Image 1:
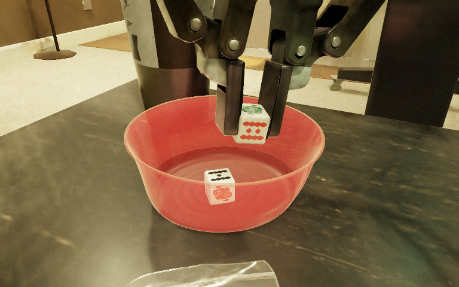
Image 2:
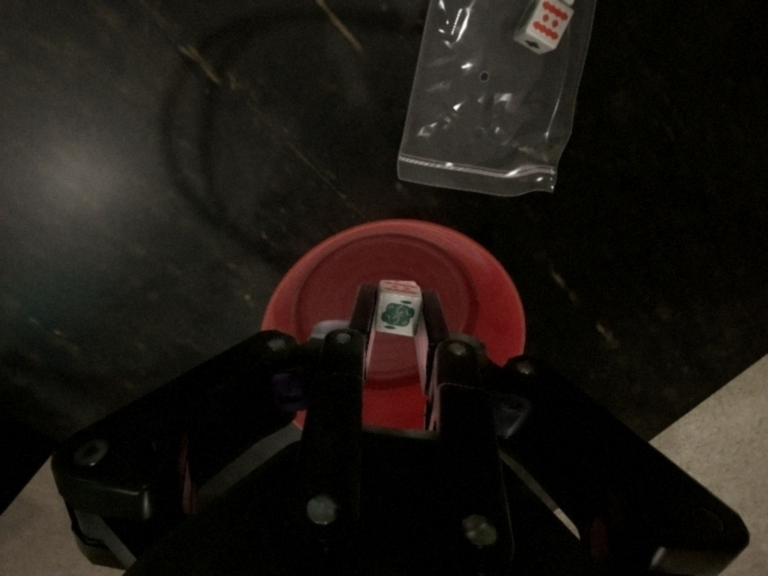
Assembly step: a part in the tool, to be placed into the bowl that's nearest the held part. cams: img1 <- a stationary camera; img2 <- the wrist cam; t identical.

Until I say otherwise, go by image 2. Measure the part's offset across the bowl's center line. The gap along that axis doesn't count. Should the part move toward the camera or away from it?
away
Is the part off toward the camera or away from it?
toward
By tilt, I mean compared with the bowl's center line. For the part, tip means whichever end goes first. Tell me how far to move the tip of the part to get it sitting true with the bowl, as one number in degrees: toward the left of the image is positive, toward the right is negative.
5.7°
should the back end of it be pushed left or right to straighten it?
right
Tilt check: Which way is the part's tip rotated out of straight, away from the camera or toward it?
The tip is rotated 7.4° away from the camera.
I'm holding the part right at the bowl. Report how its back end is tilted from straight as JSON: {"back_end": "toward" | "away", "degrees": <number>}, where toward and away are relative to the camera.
{"back_end": "toward", "degrees": 7.4}
